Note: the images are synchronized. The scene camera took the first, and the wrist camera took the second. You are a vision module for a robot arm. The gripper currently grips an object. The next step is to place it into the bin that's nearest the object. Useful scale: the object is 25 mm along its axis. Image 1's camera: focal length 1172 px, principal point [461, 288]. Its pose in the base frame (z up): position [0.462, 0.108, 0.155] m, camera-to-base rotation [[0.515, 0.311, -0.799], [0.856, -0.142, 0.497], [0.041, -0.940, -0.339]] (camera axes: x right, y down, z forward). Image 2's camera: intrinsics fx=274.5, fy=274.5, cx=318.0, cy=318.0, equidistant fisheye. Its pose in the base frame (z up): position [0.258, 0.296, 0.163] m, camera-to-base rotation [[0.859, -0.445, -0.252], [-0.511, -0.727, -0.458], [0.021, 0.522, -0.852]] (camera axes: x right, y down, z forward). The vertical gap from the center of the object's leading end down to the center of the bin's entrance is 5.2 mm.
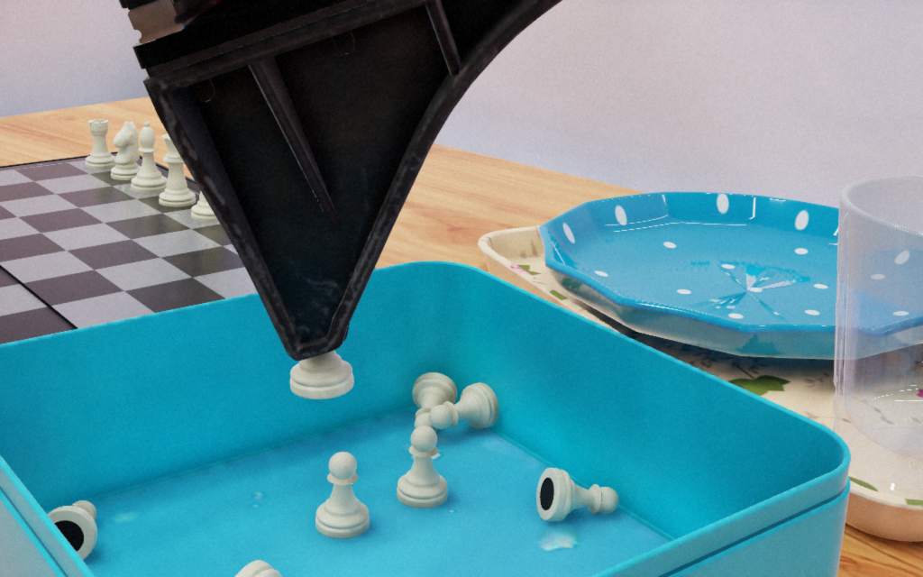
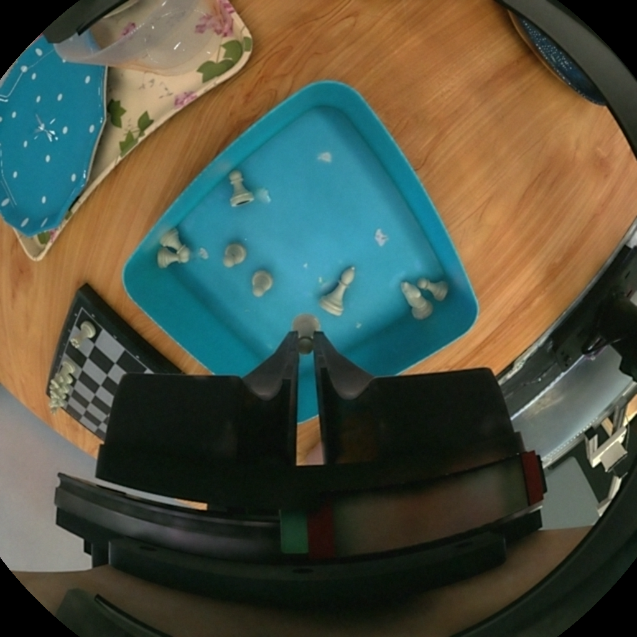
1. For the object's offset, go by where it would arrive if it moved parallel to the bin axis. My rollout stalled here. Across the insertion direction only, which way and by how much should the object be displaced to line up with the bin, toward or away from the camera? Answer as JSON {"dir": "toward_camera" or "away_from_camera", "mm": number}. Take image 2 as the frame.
{"dir": "toward_camera", "mm": 14.1}
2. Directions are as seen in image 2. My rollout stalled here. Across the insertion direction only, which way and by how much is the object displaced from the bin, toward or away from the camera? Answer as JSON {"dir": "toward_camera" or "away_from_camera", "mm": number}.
{"dir": "away_from_camera", "mm": 14.1}
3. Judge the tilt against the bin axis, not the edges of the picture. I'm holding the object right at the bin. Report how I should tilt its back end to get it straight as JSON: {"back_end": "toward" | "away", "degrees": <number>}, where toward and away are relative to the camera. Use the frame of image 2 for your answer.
{"back_end": "toward", "degrees": 3}
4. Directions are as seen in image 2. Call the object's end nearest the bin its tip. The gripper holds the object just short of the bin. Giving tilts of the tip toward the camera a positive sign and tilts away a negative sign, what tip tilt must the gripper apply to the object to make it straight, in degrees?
-3°
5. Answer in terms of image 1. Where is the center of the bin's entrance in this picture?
[377, 403]
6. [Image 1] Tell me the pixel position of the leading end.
[322, 386]
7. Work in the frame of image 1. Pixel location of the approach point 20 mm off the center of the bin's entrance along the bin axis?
[379, 332]
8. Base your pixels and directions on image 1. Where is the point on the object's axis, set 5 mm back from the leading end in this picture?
[321, 368]
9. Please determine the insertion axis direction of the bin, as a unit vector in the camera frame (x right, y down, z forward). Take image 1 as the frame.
[-0.04, 0.94, 0.34]
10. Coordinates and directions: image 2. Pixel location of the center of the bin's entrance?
[302, 298]
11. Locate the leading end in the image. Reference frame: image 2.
[306, 324]
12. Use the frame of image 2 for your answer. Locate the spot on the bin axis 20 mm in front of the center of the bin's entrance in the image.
[301, 316]
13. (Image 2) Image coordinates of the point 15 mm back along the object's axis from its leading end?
[305, 340]
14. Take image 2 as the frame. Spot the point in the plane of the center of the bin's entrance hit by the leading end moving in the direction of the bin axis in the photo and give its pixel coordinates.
[306, 319]
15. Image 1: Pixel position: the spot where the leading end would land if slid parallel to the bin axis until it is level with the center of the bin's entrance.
[322, 405]
